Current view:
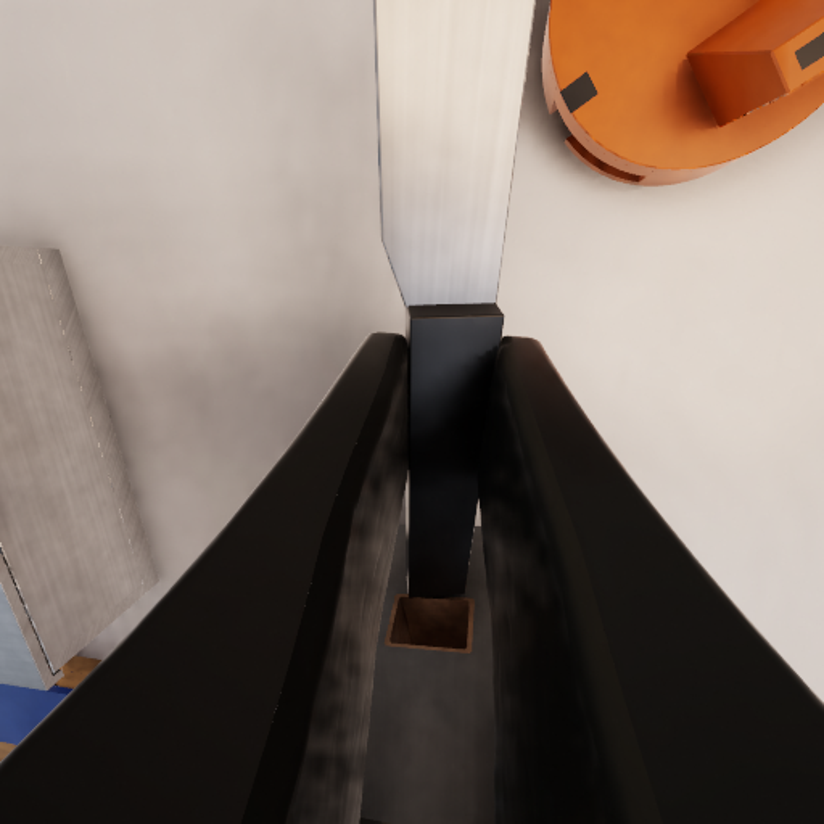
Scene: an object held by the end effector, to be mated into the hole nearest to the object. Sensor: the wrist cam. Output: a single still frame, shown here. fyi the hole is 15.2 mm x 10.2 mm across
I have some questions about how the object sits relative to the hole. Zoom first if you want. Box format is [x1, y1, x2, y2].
[280, 400, 610, 730]
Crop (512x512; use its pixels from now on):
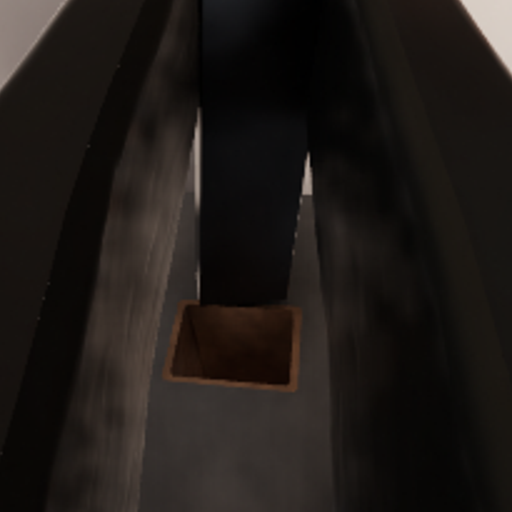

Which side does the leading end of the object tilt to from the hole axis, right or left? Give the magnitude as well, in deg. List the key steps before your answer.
Leading end at [240, 280]
30 mm back along its center line: [250, 126]
If it were straight, that would be at [207, 113]
The difference has a component of 38.5 px right
At about 8.76 px/mm, that's 38.5 / 8.76 = 4.4 mm
Its back end leans asin(4.4 / 30) = 8° that way, so its leading end points left
Answer: left, 8°

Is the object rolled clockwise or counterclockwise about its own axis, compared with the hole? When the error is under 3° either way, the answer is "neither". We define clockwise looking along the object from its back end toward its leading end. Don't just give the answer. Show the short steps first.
Across its leading end, its midline runs from [197, 284] to [282, 277]
Matched to the hole, that would run from [197, 273] to [283, 287]
So it's rolled about 15° counterclockwise
Answer: counterclockwise

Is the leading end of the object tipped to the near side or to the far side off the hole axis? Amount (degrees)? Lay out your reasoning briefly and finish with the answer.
Leading end at [240, 280]
30 mm back along its center line: [250, 126]
If it were straight, that would be at [207, 113]
The difference has a component of 17.7 px to the near side
At about 5.67 px/mm, that's 17.7 / 5.67 = 3.1 mm
Its back end leans asin(3.1 / 30) = 6° that way, so its leading end points to the far side
Answer: far side, 6°

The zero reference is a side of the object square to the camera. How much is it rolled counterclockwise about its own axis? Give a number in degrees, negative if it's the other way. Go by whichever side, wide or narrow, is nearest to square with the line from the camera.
11

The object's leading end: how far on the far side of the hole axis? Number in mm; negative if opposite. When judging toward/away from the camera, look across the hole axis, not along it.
7.6

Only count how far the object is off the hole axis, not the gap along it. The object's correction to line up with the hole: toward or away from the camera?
Toward
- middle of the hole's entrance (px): [233, 342]
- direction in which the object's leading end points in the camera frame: [-0.01, 0.81, 0.58]
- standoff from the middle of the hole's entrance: 1.7 mm
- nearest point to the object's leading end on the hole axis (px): [232, 334]
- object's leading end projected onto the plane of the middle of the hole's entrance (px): [241, 288]
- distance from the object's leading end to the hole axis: 8.0 mm
